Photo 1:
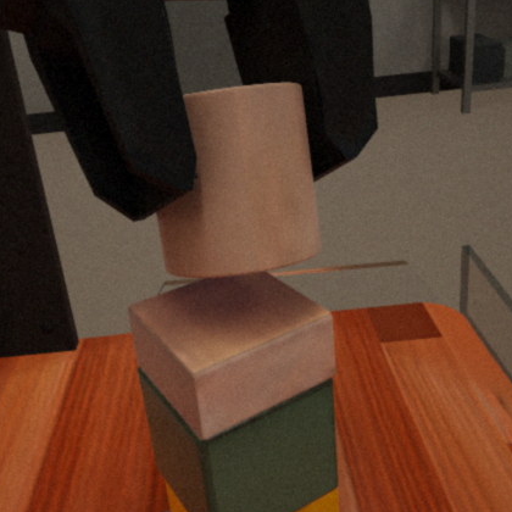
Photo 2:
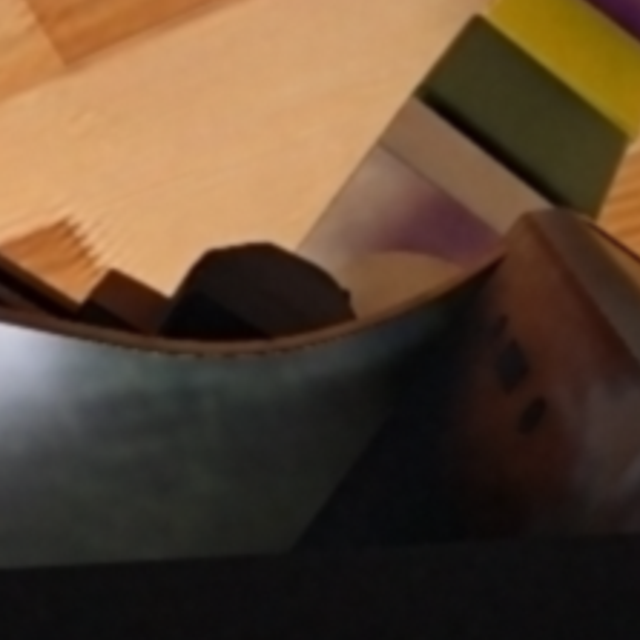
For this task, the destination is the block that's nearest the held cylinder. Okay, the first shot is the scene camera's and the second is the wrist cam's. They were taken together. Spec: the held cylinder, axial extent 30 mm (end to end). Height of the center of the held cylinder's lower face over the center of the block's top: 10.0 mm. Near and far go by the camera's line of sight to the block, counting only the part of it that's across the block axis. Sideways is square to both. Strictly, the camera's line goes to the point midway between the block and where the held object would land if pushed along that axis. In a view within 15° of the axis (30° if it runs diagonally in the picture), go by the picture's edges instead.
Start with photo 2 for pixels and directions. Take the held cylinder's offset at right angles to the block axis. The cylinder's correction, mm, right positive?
-3.2 mm

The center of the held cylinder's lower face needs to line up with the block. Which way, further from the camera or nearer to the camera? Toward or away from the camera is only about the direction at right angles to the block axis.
Nearer

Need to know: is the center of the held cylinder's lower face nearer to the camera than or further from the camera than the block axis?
Further

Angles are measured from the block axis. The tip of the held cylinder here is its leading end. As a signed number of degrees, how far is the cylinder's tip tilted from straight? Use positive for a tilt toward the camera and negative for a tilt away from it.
-14°

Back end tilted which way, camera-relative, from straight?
Toward the camera.

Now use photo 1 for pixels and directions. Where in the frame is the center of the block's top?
(225, 308)

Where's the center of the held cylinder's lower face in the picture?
(243, 259)

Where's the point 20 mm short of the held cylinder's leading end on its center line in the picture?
(228, 152)

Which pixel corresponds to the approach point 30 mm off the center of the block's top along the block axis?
(207, 158)

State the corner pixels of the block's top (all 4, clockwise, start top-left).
(124, 303), (249, 259), (335, 312), (191, 374)

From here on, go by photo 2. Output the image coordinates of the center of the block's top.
(412, 289)

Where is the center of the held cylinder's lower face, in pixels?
(402, 360)

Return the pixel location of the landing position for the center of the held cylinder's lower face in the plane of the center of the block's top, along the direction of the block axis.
(424, 318)

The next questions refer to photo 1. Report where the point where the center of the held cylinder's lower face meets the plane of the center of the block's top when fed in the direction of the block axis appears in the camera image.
(248, 306)

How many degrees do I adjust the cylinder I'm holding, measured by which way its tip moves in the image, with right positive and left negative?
-2°

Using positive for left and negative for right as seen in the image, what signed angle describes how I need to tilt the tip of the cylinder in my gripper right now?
2°
